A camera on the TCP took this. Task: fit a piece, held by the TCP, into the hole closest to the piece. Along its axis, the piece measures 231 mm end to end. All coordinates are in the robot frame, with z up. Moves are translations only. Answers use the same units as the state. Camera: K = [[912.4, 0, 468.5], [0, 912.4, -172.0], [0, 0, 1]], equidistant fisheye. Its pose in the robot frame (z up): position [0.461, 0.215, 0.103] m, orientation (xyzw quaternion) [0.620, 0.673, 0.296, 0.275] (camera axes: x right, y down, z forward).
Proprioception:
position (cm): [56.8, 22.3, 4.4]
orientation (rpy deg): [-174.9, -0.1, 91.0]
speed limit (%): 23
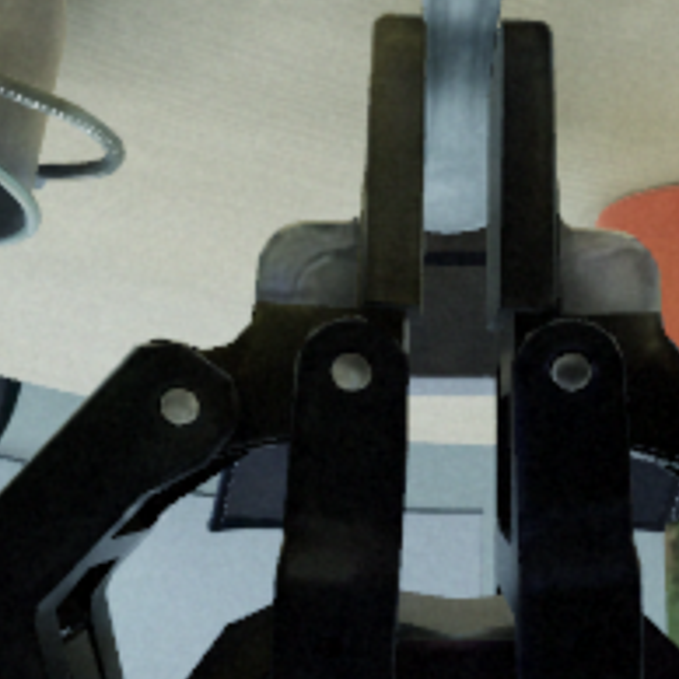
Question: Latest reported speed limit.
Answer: 23%
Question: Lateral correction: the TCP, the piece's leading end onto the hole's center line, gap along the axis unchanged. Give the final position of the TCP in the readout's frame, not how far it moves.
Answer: [56.8, 22.8, 4.5]
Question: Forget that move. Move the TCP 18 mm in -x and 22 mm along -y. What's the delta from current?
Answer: [-1.8, -2.2, 0.0]
